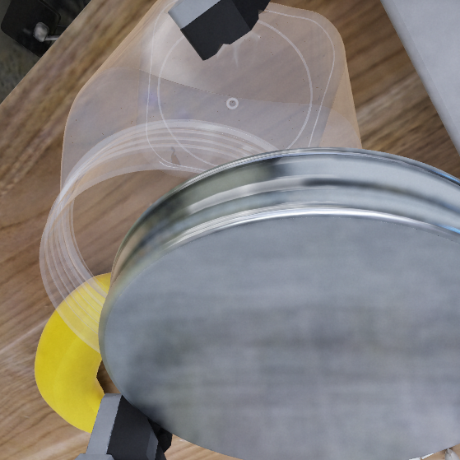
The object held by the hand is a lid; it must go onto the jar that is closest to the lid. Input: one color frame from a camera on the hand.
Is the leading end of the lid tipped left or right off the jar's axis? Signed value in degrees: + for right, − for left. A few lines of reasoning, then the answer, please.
Leading end at (304, 316)
10 mm back along its center line: (306, 355)
If it were straight, that would be at (304, 352)
The difference has a component of 2.4 px right
At about 5.11 px/mm, that's 2.4 / 5.11 = 0.5 mm
Its back end leans asin(0.5 / 10) = 3° that way, so its leading end points left
Answer: -3

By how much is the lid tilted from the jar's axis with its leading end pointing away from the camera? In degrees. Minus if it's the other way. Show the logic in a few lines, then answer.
Leading end at (304, 316)
10 mm back along its center line: (306, 355)
If it were straight, that would be at (304, 352)
The difference has a component of 2.7 px farther from the camera
At about 3.38 px/mm, that's 2.7 / 3.38 = 0.8 mm
Its back end leans asin(0.8 / 10) = 5° that way, so its leading end points closer to the camera
Answer: -5

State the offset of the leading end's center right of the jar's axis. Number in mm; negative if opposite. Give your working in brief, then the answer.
Leading end at (304, 316), jar at (180, 295)
Gap along the axis ≈ 15.3 mm
Pushed straight on, it lands at (304, 270)
Its miss has a component of 119.0 px right
Scale that way ≈ 4.05 px/mm
Offset = 119.0 / 4.05 = 29.4 mm
Answer: 29.4

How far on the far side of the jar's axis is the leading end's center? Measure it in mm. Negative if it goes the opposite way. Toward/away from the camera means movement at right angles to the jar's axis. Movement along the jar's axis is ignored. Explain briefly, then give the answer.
Leading end at (304, 316), jar at (180, 295)
Gap along the axis ≈ 15.3 mm
Pushed straight on, it lands at (304, 270)
Its miss has a component of 42.8 px closer to the camera
Scale that way ≈ 3.0 px/mm
Offset = 42.8 / 3.0 = 14.3 mm
Answer: -14.3
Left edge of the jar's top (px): (38, 274)
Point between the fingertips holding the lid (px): (308, 403)
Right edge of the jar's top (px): (329, 317)
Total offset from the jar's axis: 32.7 mm
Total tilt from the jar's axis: 5°
